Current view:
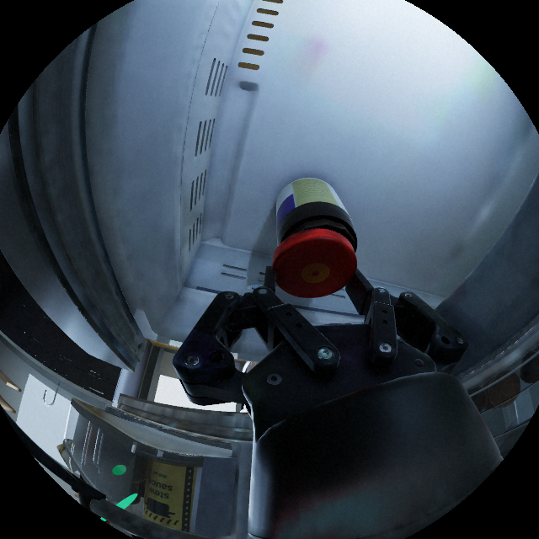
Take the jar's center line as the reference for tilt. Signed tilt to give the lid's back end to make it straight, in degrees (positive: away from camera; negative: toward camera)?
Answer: -1.8°
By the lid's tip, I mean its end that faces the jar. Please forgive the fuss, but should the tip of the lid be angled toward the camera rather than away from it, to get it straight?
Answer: No
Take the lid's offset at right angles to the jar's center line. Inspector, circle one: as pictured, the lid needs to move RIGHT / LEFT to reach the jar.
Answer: Right
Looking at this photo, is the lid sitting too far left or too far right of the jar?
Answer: It's sitting too far left.
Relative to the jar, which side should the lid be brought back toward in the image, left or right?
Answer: Right
